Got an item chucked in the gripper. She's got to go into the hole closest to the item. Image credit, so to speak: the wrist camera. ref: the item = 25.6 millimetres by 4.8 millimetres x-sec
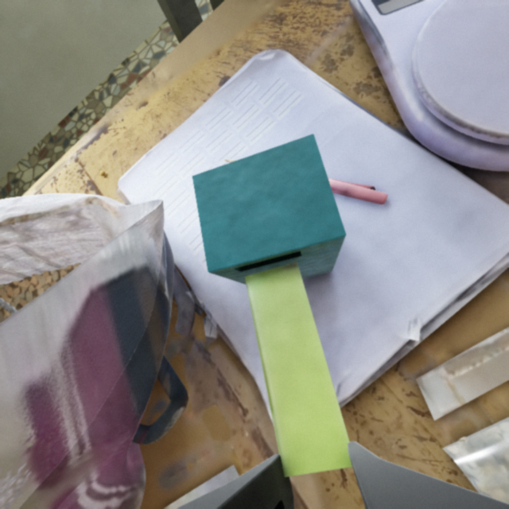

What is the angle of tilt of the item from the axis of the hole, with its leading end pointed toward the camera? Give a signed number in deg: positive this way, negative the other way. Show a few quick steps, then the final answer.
Leading end at (271, 270)
50 mm back along its center line: (299, 387)
If it were straight, that would be at (297, 384)
The difference has a component of 5.1 px toward the camera
At about 0.67 px/mm, that's 5.1 / 0.67 = 7.6 mm
Its rear end leans asin(7.6 / 50) = 9° that way, so its leading end points away from the camera
Answer: -9
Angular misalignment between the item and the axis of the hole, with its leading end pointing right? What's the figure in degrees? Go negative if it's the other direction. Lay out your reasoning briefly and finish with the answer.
Leading end at (271, 270)
50 mm back along its center line: (299, 387)
If it were straight, that would be at (297, 384)
The difference has a component of 1.2 px right
At about 2.45 px/mm, that's 1.2 / 2.45 = 0.5 mm
Its rear end leans asin(0.5 / 50) = 1° that way, so its leading end points left
Answer: -1
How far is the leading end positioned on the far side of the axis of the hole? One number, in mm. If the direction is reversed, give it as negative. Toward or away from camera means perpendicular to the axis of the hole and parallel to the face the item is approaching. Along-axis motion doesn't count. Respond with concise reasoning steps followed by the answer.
Leading end at (271, 270), hole at (268, 262)
Gap along the axis ≈ 4.0 mm
Pushed straight in, it lands at (269, 262)
Its miss has a component of 0.9 px away from the camera
Scale that way ≈ 0.45 px/mm
Offset = 0.9 / 0.45 = 2.0 mm
Answer: 2.0
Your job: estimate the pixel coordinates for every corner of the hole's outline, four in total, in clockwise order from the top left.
(233, 268), (300, 251), (301, 255), (240, 271)
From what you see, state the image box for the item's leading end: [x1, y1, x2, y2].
[244, 261, 298, 279]
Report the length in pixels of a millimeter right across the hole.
2.1
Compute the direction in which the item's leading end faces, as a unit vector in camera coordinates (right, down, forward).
[-0.20, -0.90, 0.40]
